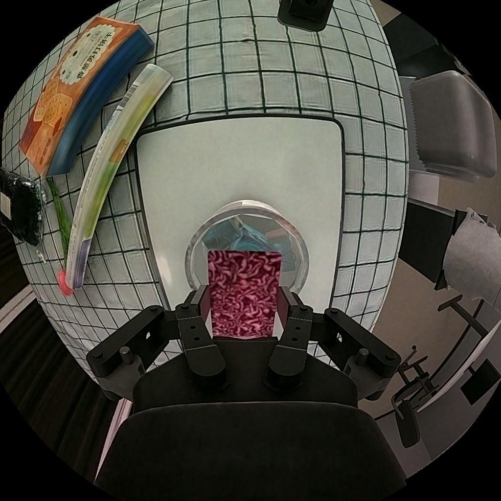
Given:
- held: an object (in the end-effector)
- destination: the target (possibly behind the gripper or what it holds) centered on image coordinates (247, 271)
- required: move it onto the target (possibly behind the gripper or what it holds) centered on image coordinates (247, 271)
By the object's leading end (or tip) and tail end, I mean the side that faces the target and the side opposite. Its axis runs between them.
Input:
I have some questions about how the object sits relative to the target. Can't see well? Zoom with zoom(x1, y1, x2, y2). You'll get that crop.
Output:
zoom(120, 180, 370, 430)
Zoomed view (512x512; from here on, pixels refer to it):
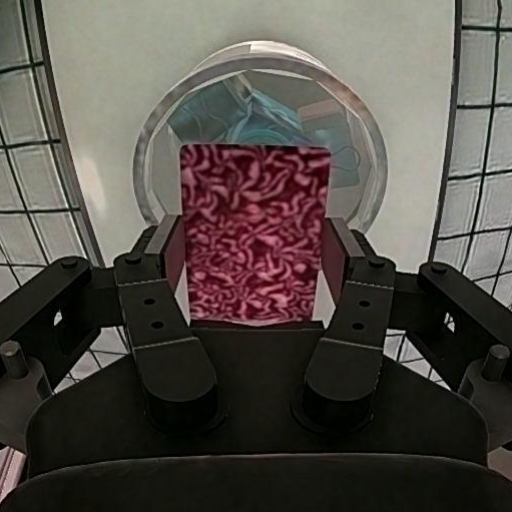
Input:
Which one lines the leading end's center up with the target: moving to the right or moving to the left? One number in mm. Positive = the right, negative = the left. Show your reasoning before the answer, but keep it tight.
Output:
Leading end at [251, 244], target at [261, 187]
Gap along the axis ≈ 4.4 mm
Pushed straight on, it lands at [251, 238]
Its miss has a component of 11.6 px to the left
Scale that way ≈ 2.47 px/mm
Offset = 11.6 / 2.47 = 4.7 mm
Answer: +4.7
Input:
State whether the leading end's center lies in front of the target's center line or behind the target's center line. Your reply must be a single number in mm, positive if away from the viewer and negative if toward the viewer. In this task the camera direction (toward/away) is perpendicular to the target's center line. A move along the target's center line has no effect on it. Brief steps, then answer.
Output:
Leading end at [251, 244], target at [261, 187]
Gap along the axis ≈ 4.4 mm
Pushed straight on, it lands at [251, 238]
Its miss has a component of 50.2 px away from the viewer
Scale that way ≈ 2.08 px/mm
Offset = 50.2 / 2.08 = 24.1 mm
Answer: +24.1
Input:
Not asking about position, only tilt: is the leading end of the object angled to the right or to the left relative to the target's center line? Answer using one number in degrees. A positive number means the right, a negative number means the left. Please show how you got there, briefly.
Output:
Leading end at [251, 244]
10 mm back along its center line: [251, 258]
If it were straight, that would be at [251, 260]
The difference has a component of 0.0 px to the right
At about 2.57 px/mm, that's 0.0 / 2.57 = 0.0 mm
Its tail end leans asin(0.0 / 10) = 0° that way
Answer: 0
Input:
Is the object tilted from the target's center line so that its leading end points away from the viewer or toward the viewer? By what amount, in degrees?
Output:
5 deg away
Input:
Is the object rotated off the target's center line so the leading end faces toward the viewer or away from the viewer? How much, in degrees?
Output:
5 deg away
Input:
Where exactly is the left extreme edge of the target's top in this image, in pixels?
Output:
[133, 190]
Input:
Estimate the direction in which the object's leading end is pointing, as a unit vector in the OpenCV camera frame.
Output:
[-0.04, -0.30, 0.95]
